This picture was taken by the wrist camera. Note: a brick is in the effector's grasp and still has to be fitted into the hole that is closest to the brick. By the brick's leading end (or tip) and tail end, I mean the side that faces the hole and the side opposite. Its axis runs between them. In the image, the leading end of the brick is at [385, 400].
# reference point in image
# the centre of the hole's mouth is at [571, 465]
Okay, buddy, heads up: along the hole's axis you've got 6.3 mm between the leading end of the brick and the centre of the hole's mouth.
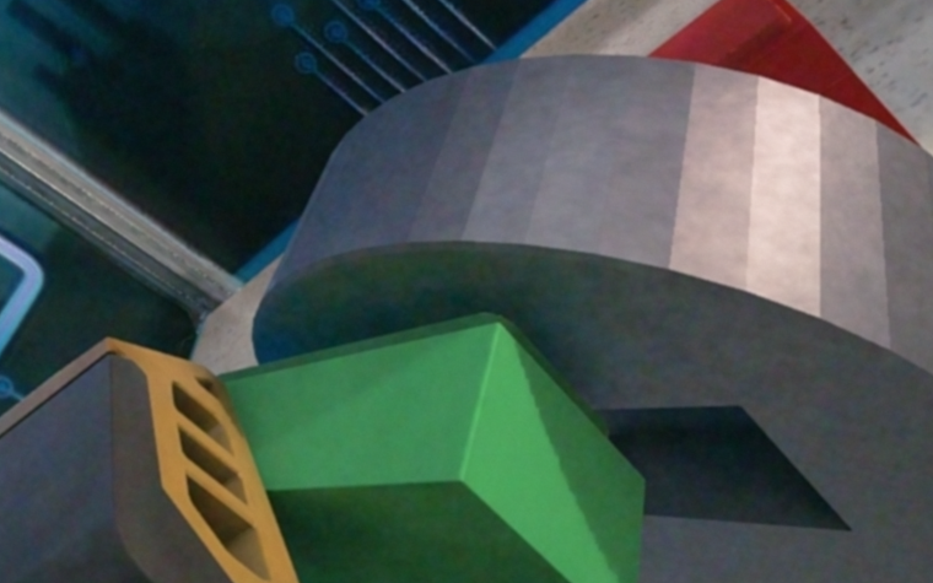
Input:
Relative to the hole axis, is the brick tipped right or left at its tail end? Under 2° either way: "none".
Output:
none
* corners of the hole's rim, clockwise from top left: [362, 416], [740, 405], [853, 531], [469, 501]
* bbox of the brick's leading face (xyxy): [209, 305, 619, 462]
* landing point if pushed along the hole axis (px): [398, 364]
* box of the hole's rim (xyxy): [362, 405, 853, 531]

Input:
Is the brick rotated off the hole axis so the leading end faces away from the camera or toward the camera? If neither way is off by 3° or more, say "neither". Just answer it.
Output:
away

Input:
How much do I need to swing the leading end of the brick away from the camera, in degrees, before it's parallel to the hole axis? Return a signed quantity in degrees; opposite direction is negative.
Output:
-6

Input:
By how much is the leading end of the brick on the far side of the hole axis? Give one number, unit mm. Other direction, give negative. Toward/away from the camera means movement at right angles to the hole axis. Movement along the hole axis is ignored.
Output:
-15.7

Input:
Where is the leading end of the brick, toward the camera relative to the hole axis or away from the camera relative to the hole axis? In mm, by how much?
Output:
toward, 15.7 mm

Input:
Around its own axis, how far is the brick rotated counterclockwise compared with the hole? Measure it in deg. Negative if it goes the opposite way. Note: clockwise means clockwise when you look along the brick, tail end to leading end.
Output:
0
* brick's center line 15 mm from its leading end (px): [354, 493]
